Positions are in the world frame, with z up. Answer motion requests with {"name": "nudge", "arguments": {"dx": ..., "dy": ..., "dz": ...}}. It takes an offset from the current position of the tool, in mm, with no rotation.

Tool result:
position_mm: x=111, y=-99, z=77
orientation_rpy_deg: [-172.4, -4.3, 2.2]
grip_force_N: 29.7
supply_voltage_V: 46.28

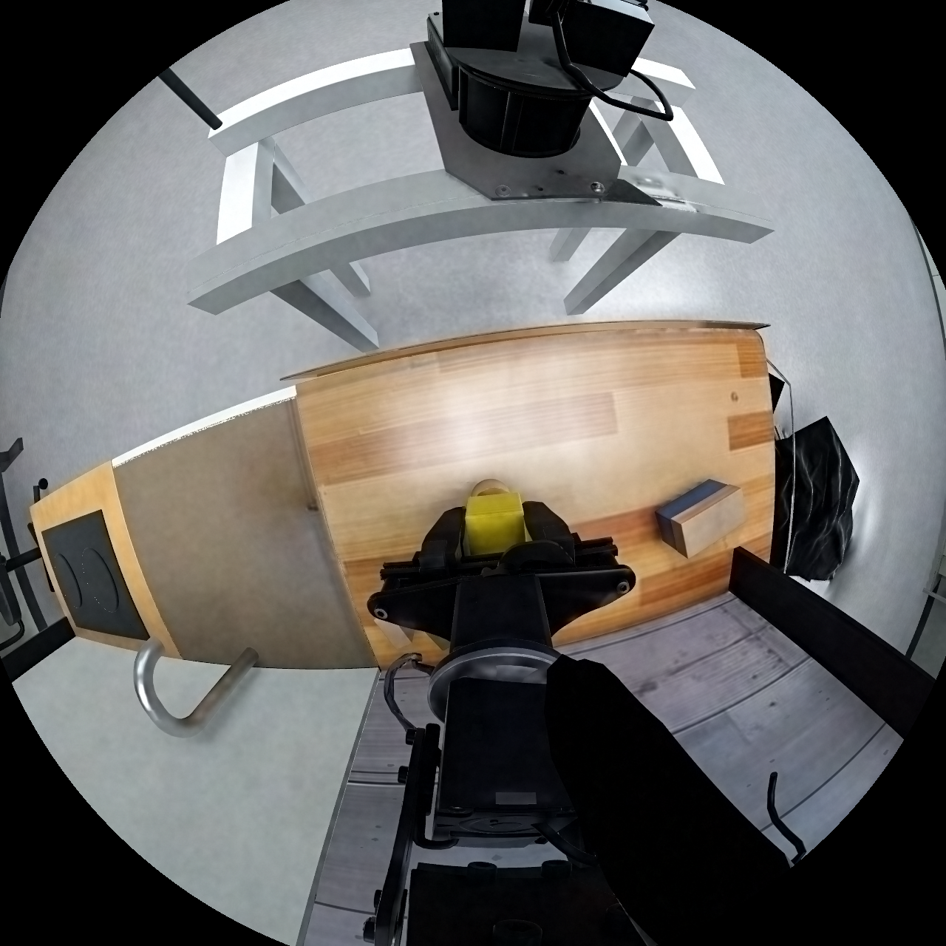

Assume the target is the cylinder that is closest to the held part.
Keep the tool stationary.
{"name": "nudge", "arguments": {"dx": 0, "dy": 0, "dz": 0}}
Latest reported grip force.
29.7 N
